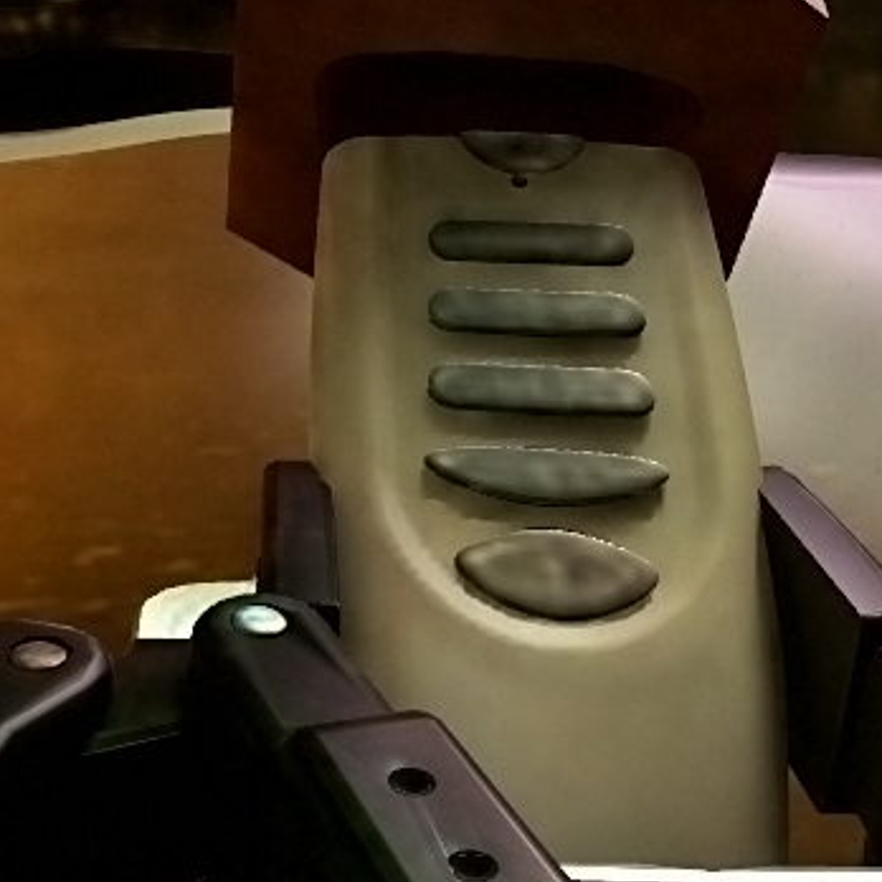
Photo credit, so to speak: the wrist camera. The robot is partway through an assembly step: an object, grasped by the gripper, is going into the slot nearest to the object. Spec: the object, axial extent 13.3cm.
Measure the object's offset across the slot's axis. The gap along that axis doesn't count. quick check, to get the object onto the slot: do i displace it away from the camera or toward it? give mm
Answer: toward the camera, 0.8 mm
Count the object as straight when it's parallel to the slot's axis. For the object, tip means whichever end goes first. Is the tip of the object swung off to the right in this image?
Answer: No.
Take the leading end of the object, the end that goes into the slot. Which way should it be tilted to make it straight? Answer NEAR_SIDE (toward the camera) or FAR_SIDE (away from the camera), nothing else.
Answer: FAR_SIDE
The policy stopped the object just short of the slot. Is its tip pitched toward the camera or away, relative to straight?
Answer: Its tip is pitched toward the camera.
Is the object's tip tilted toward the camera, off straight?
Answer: Yes.
